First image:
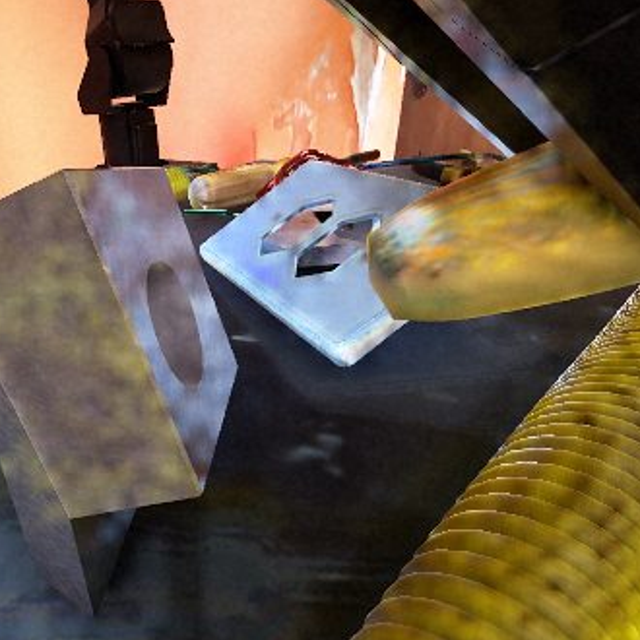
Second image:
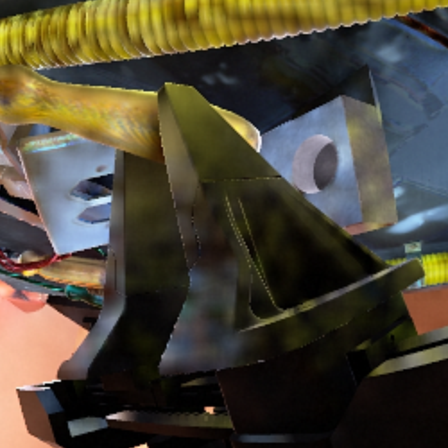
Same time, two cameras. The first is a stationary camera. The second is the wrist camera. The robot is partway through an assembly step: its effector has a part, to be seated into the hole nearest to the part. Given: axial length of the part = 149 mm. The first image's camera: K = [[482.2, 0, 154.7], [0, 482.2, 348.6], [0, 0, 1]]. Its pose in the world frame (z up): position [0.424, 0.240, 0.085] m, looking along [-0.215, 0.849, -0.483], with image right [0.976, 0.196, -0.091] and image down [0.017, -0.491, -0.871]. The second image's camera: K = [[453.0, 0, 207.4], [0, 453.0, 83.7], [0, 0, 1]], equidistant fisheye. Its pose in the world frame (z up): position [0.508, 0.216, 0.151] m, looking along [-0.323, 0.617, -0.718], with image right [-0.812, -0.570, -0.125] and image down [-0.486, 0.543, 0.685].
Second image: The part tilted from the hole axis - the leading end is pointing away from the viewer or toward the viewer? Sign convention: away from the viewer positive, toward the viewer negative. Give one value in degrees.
0
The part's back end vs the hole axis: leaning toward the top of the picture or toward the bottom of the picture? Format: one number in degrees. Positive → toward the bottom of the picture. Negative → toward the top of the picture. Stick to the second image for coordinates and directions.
1
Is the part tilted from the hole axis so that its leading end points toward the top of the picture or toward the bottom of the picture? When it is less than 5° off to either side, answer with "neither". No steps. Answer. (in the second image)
neither
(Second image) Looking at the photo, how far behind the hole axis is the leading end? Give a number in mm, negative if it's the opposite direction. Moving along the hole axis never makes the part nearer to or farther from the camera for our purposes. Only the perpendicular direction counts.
3
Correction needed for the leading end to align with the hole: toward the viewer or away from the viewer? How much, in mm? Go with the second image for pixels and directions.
3 mm toward
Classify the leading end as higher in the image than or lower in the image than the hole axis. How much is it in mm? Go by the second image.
2 mm higher
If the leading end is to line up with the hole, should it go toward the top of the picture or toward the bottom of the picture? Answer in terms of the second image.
Down
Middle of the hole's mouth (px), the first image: x=177, y=322
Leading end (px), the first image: x=369, y=280
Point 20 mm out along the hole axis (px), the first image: x=299, y=283
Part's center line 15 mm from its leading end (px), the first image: x=486, y=243
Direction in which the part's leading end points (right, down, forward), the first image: [-0.89, 0.28, 0.36]
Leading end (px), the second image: x=251, y=145
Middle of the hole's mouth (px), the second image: x=314, y=164
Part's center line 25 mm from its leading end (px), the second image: x=188, y=133
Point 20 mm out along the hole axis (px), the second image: x=275, y=157
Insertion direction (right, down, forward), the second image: [0.81, 0.23, 0.54]
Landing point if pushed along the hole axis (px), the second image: x=309, y=157
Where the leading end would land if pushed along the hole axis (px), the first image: x=186, y=336
